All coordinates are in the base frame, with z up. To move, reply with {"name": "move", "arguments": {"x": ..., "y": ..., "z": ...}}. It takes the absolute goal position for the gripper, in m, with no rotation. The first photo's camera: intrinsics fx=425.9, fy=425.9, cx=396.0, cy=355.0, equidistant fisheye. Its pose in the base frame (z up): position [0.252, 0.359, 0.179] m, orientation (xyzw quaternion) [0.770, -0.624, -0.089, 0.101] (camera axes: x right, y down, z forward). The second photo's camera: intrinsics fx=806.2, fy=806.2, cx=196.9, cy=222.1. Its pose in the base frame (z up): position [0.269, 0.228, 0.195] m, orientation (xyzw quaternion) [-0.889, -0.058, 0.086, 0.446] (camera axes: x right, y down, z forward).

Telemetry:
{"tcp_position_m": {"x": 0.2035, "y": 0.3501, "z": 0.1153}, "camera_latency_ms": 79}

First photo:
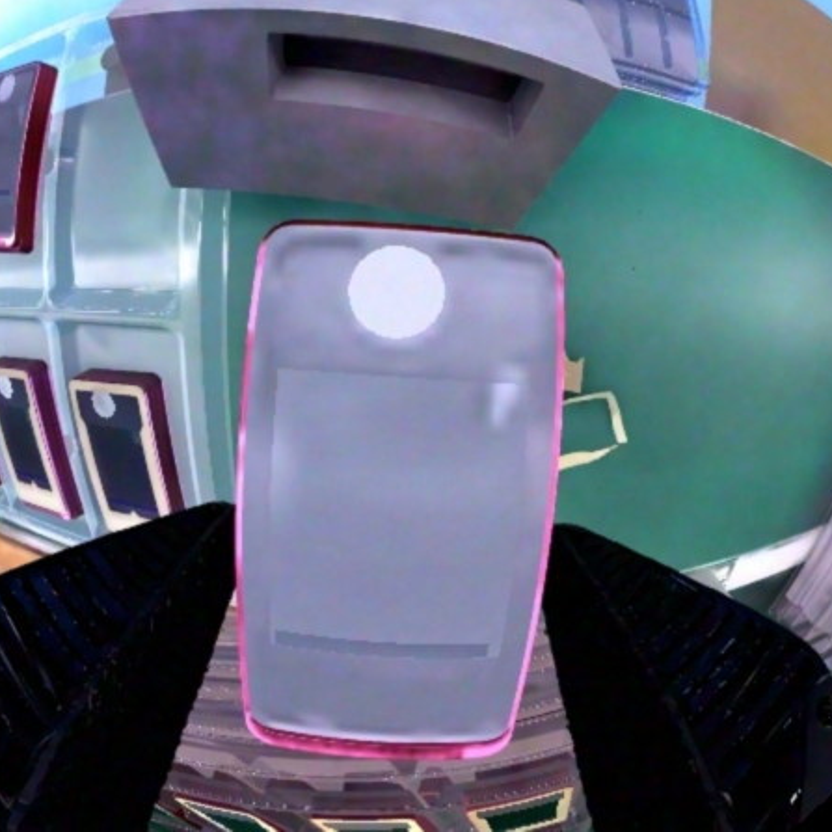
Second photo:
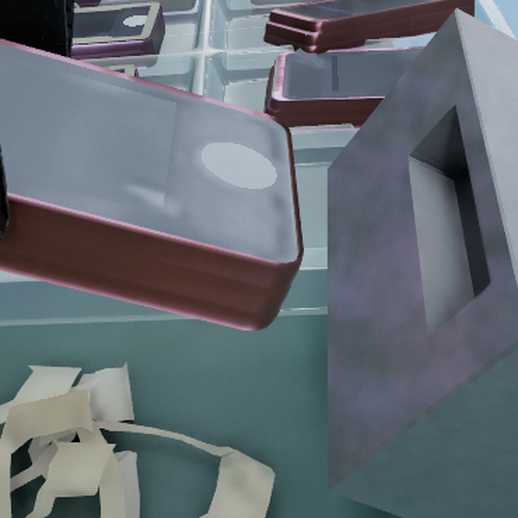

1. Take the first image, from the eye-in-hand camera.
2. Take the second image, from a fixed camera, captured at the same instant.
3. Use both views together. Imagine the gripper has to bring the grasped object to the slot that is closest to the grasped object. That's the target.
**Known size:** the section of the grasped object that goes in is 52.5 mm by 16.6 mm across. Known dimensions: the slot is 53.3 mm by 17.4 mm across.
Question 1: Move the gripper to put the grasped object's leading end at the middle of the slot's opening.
{"name": "move", "arguments": {"x": 0.2344, "y": 0.3585, "z": 0.1122}}
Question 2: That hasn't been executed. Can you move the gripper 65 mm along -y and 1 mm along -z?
{"name": "move", "arguments": {"x": 0.2035, "y": 0.2851, "z": 0.1143}}
